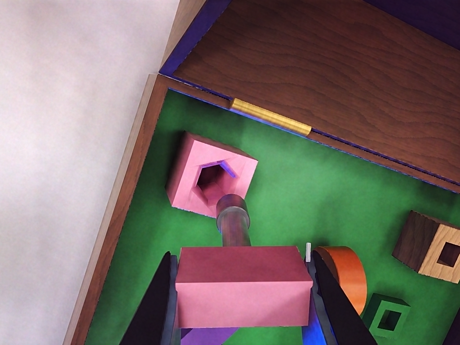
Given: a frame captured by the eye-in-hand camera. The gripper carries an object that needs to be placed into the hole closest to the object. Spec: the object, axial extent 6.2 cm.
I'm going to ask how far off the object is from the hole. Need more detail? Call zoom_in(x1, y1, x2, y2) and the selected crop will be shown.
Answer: zoom_in(160, 120, 290, 250)
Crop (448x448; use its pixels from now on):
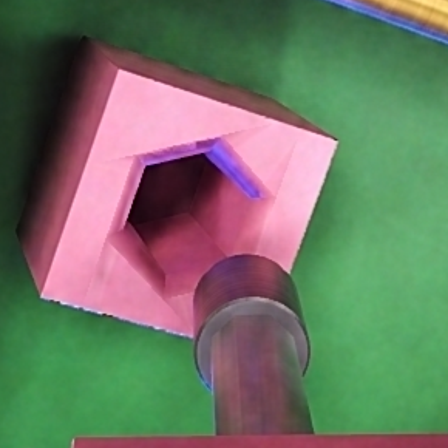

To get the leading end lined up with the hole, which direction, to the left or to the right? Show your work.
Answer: Leading end at (245, 303), hole at (192, 218)
Gap along the axis ≈ 4.9 mm
Pushed straight in, it lands at (234, 289)
Its miss has a component of 42.0 px to the right
Scale that way ≈ 8.92 px/mm
Offset = 42.0 / 8.92 = 4.7 mm
Answer: Left

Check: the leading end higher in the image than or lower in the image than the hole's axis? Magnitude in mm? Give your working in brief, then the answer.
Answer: Leading end at (245, 303), hole at (192, 218)
Gap along the axis ≈ 4.9 mm
Pushed straight in, it lands at (234, 289)
Its miss has a component of 74.4 px toward the bottom of the picture
Scale that way ≈ 8.77 px/mm
Offset = 74.4 / 8.77 = 8.5 mm
Answer: 8.5 mm lower

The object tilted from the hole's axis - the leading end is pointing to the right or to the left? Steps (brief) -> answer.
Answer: Leading end at (245, 303)
30 mm back along its center line: (261, 423)
If it were straight, that would be at (335, 413)
The difference has a component of 72.1 px to the left
At about 11.13 px/mm, that's 72.1 / 11.13 = 6.5 mm
Its tail end leans asin(6.5 / 30) = 13° that way, so its leading end points to the right
Answer: Right

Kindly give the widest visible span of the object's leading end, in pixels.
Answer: 106

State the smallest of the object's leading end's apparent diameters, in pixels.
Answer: 100

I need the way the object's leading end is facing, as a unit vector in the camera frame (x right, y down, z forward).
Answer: [-0.04, -0.26, 0.97]

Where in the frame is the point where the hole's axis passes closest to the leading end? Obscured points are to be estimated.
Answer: (202, 230)
